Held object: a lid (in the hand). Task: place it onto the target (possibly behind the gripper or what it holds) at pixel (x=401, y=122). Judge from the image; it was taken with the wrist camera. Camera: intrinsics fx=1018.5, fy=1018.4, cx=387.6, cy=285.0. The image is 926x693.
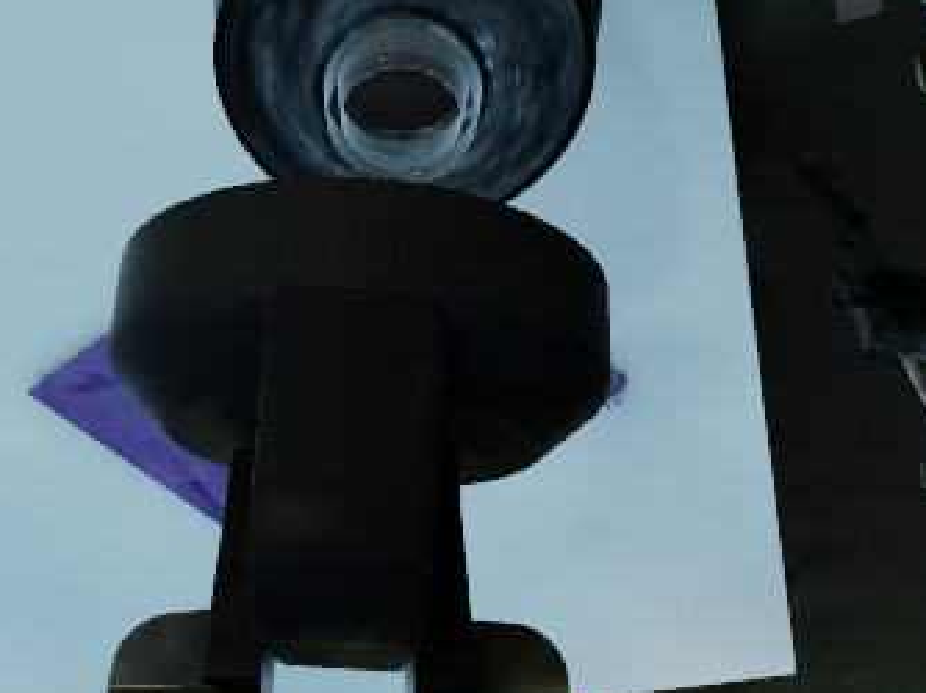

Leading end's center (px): x=364, y=297
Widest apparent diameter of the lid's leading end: 487 px
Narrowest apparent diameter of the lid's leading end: 199 px
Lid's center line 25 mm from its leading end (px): x=354, y=452
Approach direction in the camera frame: [0.04, -0.64, 0.77]
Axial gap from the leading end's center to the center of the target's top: 0.0440 m
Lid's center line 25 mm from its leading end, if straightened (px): x=355, y=414
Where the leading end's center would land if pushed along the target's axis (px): x=377, y=148
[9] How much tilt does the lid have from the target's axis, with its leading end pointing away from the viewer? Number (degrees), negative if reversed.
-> -26
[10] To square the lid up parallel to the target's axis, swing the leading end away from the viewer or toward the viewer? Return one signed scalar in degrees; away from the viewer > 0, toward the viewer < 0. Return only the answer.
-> 26
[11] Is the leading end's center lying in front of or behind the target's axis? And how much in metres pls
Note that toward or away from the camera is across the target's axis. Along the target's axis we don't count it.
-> Behind, 0.0059 m
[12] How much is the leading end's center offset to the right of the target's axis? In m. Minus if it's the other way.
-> -0.0042
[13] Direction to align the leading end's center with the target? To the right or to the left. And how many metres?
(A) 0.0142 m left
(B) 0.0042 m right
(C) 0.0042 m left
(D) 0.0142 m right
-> B
